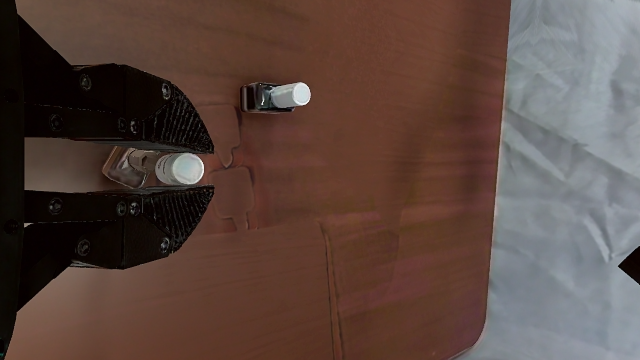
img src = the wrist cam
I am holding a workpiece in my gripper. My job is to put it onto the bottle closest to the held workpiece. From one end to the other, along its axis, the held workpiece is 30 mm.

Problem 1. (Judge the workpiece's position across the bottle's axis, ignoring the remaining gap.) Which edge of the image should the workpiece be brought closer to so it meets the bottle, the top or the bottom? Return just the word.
top
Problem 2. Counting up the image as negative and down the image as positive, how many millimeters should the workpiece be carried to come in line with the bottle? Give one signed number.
-3.4 mm
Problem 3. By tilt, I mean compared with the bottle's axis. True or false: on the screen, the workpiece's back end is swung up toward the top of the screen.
True
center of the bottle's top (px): (150, 162)
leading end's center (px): (171, 169)
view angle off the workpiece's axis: 15°
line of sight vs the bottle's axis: 13°
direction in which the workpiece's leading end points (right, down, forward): [-0.60, -0.02, 0.80]
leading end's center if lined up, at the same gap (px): (155, 163)
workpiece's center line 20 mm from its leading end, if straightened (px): (182, 172)
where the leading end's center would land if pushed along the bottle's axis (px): (164, 167)
